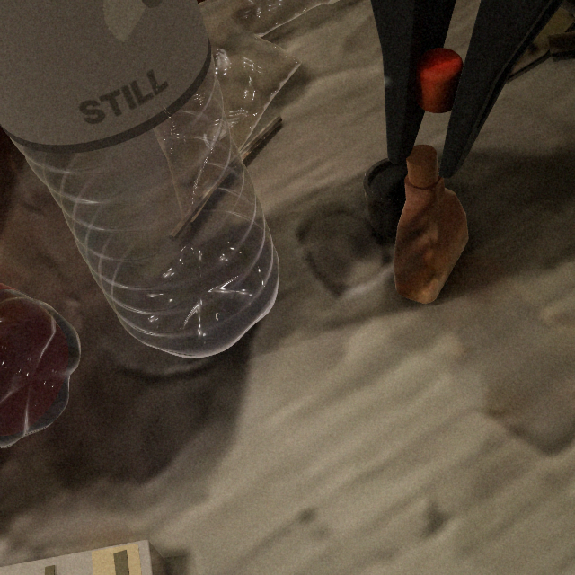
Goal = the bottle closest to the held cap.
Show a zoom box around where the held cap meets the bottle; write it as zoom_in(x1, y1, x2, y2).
zoom_in(290, 20, 550, 280)
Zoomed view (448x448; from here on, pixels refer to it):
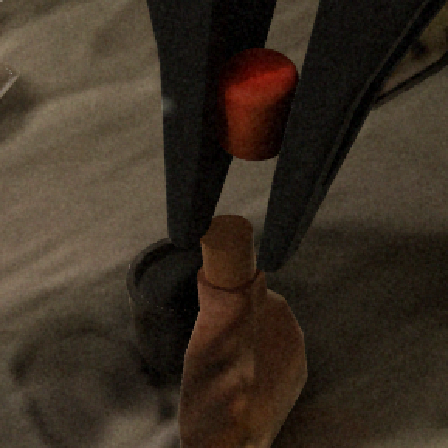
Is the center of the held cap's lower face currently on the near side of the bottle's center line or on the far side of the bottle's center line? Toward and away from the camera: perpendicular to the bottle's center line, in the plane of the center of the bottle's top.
Near side
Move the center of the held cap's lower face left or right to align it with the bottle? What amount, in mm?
Left, 6.2 mm
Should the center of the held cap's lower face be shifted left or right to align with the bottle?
Left
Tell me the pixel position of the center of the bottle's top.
(226, 232)
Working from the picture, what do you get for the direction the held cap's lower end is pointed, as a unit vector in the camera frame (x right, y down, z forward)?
[0.11, 0.50, 0.86]
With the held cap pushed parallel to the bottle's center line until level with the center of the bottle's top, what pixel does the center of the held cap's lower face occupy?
(265, 261)
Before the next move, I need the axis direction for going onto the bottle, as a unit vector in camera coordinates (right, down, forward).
[0.20, 0.61, 0.77]
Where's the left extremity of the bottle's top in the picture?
(199, 235)
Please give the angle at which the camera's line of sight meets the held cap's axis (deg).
43 degrees
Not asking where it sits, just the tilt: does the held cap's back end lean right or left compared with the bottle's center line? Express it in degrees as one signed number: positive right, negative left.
5
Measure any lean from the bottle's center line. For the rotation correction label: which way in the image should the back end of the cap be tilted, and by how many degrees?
Left, 5°
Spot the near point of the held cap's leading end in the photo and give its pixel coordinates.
(258, 164)
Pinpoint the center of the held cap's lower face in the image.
(255, 134)
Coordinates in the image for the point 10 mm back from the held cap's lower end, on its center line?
(257, 89)
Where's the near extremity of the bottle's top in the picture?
(227, 250)
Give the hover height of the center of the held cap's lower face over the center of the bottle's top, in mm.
28.3 mm
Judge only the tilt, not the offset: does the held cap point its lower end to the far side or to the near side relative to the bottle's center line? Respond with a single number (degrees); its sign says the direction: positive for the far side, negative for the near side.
8
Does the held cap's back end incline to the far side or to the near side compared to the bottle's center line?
Near side
